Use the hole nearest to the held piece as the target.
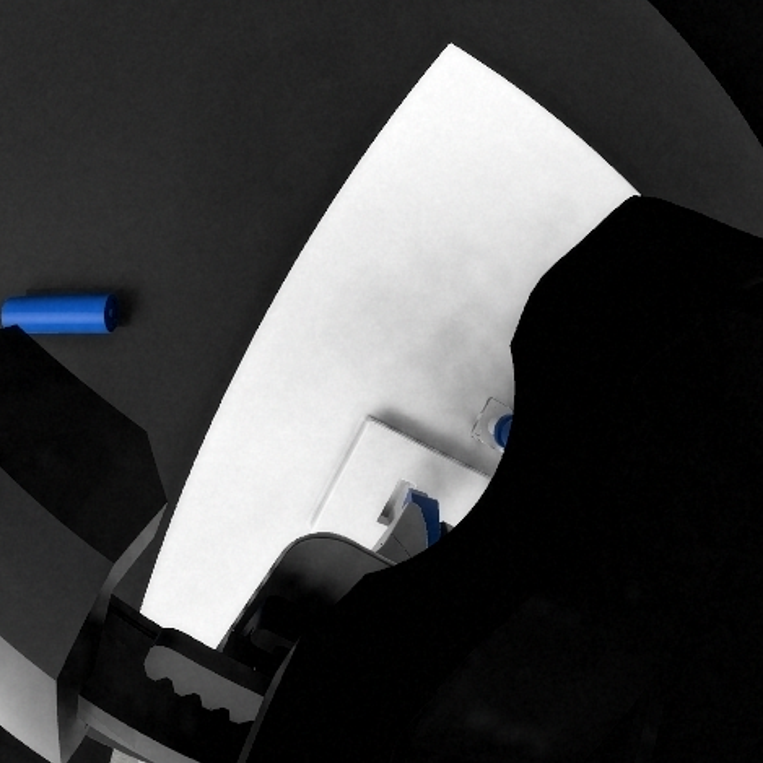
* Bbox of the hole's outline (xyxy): [376, 478, 417, 528]
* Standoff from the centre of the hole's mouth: 1.4 cm
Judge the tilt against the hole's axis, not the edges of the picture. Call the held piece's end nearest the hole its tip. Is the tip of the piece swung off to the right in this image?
Yes.
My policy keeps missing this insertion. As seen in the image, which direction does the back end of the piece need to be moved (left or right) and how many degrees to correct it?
Right, 7.6 degrees
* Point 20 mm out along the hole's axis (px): x=410, y=525
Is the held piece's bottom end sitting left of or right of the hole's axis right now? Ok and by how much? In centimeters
Right, 0.1 cm
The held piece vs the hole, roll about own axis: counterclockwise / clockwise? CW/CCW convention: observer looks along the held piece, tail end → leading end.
Counterclockwise
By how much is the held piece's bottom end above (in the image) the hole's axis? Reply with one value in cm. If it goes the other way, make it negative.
0.2
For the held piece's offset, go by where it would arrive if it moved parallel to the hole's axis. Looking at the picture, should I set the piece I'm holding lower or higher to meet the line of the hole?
lower
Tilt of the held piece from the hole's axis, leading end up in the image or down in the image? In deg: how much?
Down, 2.5°
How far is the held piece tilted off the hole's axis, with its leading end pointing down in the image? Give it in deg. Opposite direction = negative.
2.5
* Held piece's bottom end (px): x=409, y=513
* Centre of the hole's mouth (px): x=396, y=503
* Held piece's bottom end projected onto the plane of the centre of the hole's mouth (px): x=399, y=499
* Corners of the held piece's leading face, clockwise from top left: x=409, y=487, x=426, y=493, x=408, y=538, x=391, y=534
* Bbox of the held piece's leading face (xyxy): [391, 487, 426, 538]
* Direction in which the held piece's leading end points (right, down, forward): [-0.14, -0.12, 0.98]
